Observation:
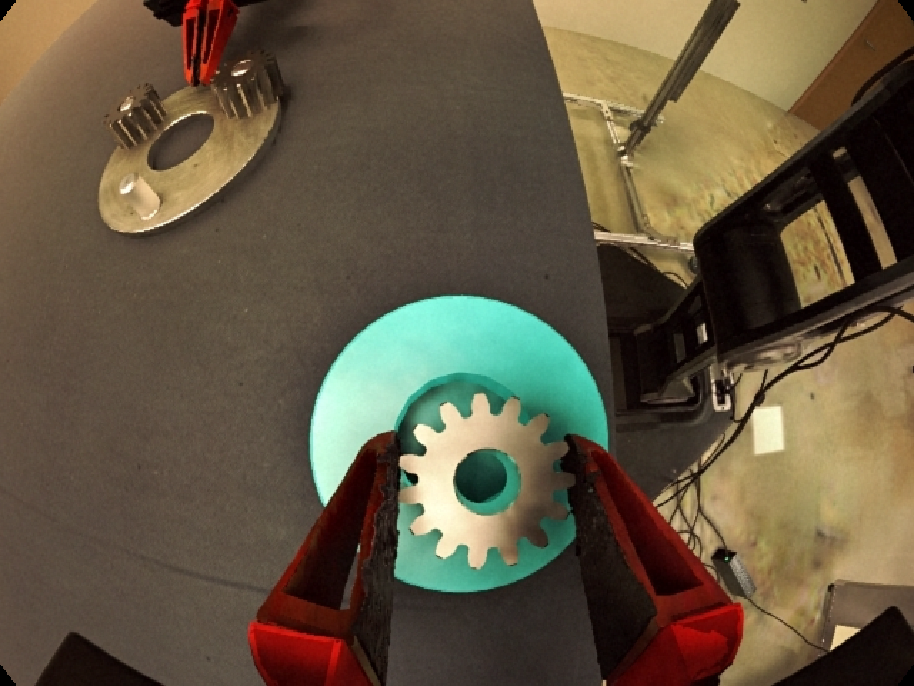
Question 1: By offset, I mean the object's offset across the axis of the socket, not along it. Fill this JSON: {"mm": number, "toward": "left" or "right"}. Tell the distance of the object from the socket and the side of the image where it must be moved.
{"mm": 4.3, "toward": "left"}
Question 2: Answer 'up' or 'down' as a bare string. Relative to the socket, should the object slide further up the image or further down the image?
up
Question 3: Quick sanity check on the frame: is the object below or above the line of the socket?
Below
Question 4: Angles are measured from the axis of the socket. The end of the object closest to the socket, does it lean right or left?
It leans right.
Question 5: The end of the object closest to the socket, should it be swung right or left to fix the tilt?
It should be swung left.
